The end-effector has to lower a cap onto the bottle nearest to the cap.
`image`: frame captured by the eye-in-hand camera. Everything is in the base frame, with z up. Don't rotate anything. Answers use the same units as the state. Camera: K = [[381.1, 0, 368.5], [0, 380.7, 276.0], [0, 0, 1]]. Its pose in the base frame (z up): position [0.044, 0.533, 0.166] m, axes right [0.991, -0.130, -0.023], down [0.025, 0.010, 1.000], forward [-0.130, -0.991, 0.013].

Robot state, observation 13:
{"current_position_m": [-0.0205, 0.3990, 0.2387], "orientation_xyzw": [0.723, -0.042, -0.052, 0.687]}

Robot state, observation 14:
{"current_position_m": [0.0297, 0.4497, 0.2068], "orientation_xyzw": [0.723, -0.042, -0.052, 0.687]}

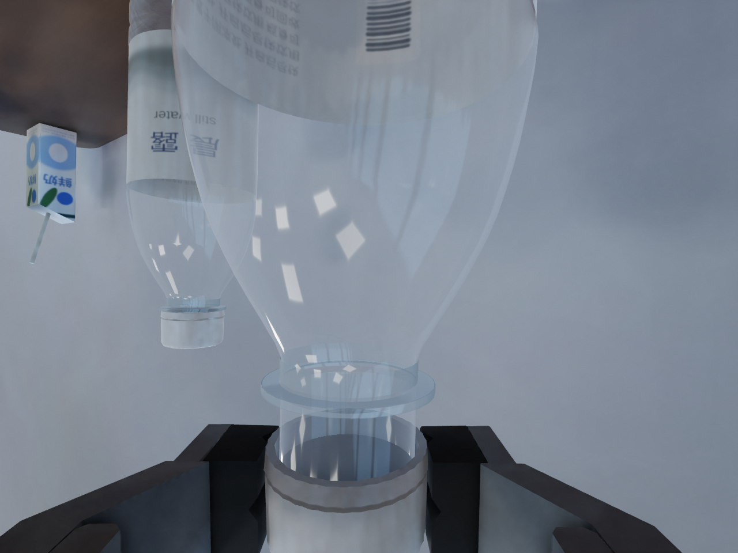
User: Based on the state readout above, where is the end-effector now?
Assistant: [0.0297, 0.4497, 0.2068]

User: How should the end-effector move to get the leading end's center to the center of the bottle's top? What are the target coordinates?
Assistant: [0.0298, 0.4495, 0.1969]

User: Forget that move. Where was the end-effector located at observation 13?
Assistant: [-0.0205, 0.3990, 0.2387]
